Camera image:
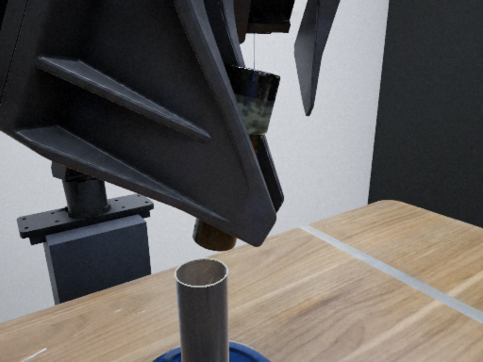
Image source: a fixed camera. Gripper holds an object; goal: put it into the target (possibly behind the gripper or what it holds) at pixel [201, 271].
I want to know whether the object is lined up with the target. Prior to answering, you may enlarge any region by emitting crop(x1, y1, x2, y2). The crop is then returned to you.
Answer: crop(150, 190, 270, 310)
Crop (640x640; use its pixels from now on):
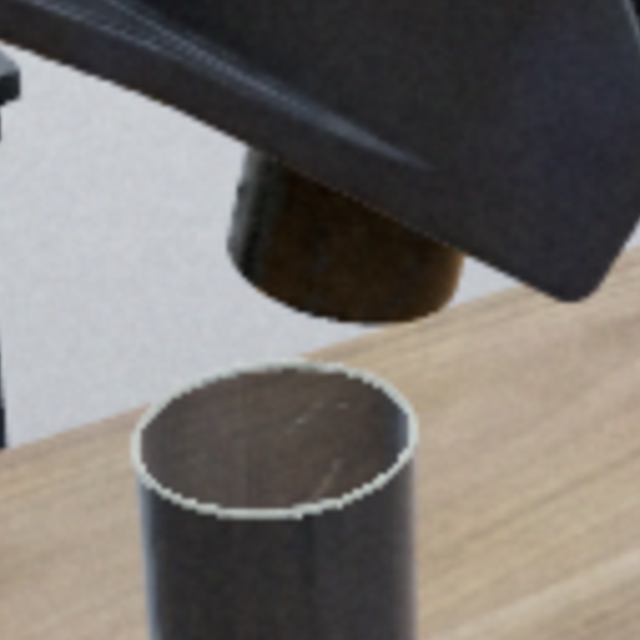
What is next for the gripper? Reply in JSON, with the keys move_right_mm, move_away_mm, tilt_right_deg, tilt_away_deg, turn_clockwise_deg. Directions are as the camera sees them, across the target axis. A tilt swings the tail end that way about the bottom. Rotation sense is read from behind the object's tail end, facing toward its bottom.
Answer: {"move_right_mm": -4.9, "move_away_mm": -4.4, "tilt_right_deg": -13, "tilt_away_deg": 1, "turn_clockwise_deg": 0}
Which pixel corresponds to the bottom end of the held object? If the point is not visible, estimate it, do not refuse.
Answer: (341, 268)
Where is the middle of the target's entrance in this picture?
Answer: (275, 431)
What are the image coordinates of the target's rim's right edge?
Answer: (409, 422)
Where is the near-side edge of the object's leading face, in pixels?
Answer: (345, 327)
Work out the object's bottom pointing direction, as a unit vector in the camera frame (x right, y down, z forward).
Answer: [-0.22, 0.93, 0.29]
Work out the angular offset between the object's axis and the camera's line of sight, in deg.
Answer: 63
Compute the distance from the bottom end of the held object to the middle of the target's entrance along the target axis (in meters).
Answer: 0.0095
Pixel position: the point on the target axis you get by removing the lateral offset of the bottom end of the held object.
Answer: (269, 303)
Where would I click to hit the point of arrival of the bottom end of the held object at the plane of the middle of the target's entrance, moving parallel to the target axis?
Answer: (346, 392)
